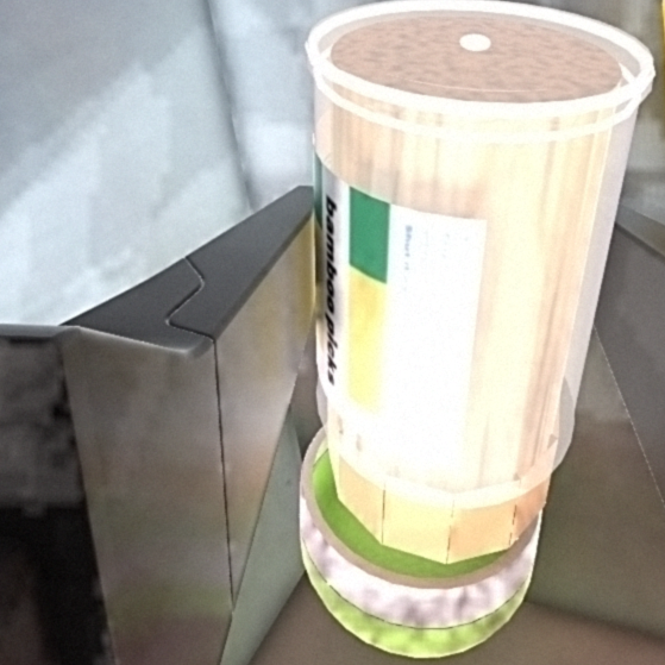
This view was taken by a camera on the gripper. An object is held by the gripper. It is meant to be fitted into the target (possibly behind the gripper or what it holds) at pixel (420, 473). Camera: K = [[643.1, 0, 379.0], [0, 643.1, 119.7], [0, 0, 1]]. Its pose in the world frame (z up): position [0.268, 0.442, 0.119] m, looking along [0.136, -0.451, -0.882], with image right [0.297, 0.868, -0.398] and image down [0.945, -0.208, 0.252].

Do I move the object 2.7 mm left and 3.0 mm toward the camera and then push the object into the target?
No. That move goes the wrong way. Swing the object's rear end 7.5 degrees away from the camera, pivoting on its leading end. Move the object 2.7 mm left and 3.0 mm away from the camera. Then guide it straight in.
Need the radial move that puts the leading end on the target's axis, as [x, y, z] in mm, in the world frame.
[-1.3, -3.1, -2.2]
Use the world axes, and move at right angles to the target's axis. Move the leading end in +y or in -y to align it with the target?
-y
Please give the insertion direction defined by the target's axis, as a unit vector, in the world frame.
[0.93, -0.37, 0.00]
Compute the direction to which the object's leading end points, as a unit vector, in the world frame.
[0.91, -0.40, -0.13]
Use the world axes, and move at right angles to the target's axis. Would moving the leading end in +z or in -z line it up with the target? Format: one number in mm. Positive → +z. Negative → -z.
-2.2
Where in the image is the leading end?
[437, 449]
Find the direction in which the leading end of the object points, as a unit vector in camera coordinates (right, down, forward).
[-0.03, 0.91, 0.41]
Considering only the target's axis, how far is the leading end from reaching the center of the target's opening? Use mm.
9.0 mm
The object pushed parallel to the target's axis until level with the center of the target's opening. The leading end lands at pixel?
[434, 488]
